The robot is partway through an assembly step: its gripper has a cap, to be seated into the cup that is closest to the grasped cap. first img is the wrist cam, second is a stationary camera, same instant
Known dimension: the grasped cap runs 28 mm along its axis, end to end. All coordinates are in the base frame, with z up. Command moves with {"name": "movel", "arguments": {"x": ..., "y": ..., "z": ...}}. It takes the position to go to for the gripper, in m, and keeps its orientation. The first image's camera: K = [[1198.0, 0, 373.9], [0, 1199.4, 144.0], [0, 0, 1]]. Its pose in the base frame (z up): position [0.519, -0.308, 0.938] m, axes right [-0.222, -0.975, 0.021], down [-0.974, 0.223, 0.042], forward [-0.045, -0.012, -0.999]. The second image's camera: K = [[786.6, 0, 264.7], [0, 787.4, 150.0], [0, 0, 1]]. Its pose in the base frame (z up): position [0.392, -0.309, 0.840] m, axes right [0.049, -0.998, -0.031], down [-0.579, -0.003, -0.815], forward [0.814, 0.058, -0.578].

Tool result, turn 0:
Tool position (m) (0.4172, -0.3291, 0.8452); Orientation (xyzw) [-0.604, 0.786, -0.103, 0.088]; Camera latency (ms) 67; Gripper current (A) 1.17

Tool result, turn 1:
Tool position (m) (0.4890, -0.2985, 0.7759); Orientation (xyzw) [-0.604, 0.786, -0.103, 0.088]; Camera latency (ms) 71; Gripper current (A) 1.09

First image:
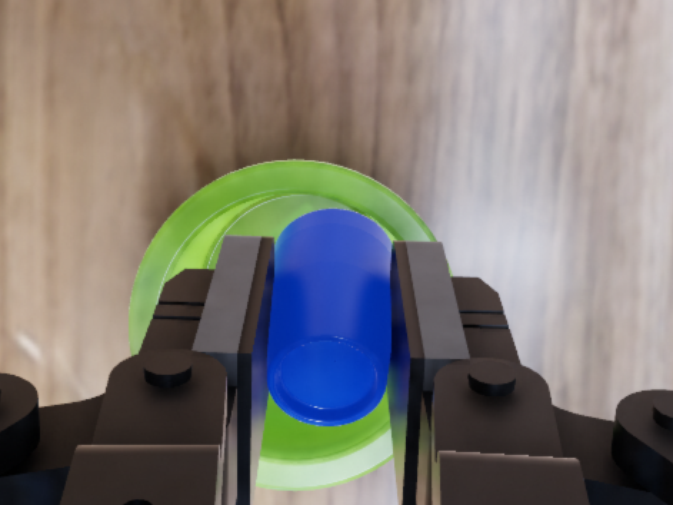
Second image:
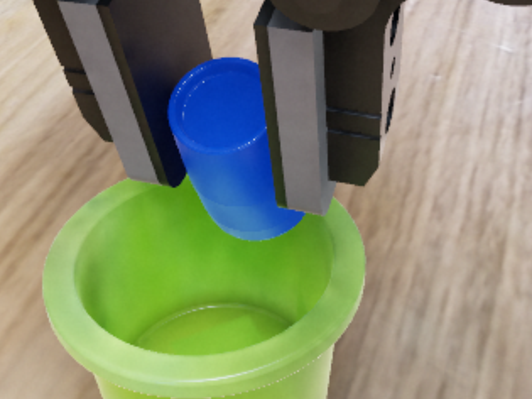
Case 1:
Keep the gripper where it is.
{"name": "movel", "arguments": {"x": 0.4890, "y": -0.2985, "z": 0.7759}}
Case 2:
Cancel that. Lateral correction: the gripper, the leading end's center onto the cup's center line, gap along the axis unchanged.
{"name": "movel", "arguments": {"x": 0.4793, "y": -0.2900, "z": 0.7759}}
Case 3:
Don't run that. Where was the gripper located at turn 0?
(0.4172, -0.3291, 0.8452)
